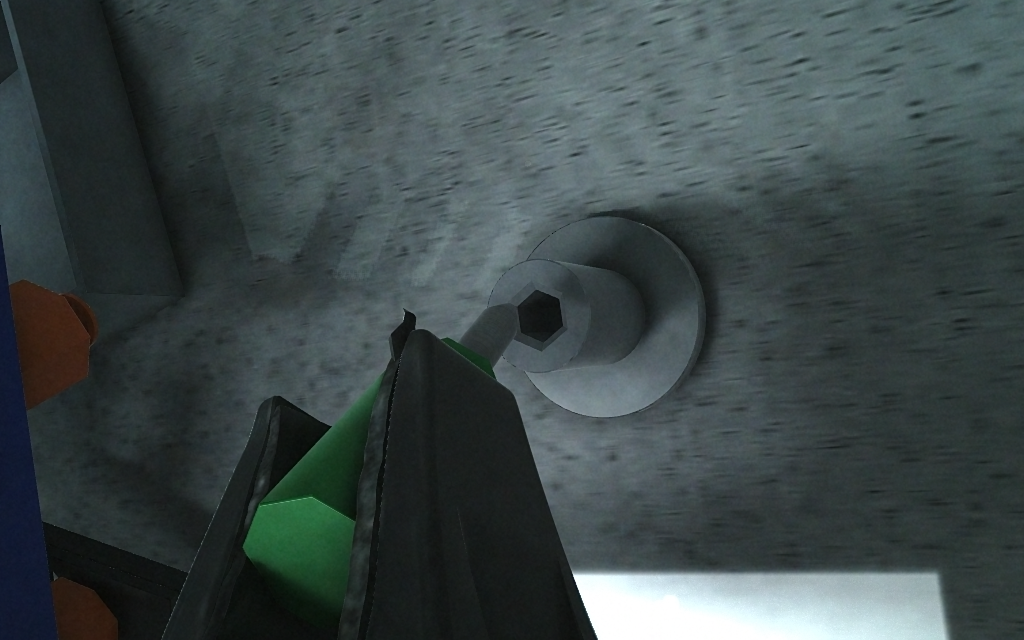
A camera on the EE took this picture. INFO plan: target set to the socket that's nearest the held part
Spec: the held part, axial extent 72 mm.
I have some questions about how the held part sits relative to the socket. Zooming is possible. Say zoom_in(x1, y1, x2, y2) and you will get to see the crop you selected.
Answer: zoom_in(380, 210, 620, 450)
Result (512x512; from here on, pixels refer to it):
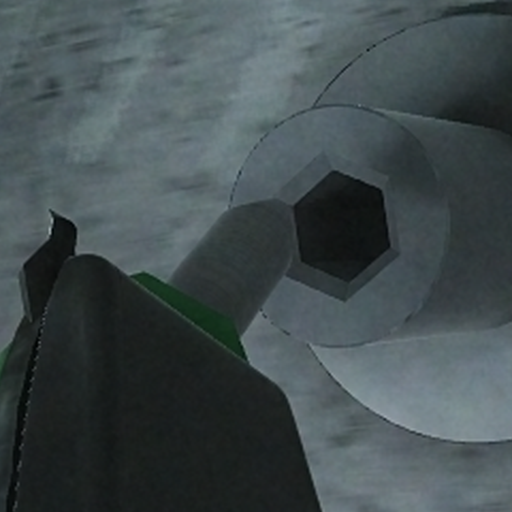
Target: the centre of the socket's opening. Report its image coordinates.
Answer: (334, 226)
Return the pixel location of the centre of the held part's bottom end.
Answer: (275, 214)
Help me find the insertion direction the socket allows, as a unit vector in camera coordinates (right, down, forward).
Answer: [0.44, 0.01, 0.90]
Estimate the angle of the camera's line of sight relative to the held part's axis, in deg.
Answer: 27.1
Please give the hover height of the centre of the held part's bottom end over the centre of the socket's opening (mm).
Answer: 12.4
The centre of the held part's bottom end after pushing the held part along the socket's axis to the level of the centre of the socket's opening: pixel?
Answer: (337, 216)
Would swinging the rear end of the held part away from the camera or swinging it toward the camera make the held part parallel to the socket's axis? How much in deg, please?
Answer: 10.1 degrees away
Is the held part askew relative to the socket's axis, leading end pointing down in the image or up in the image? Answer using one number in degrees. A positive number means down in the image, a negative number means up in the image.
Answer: -21.9
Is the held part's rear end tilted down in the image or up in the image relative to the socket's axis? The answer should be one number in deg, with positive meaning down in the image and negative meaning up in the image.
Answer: 21.9
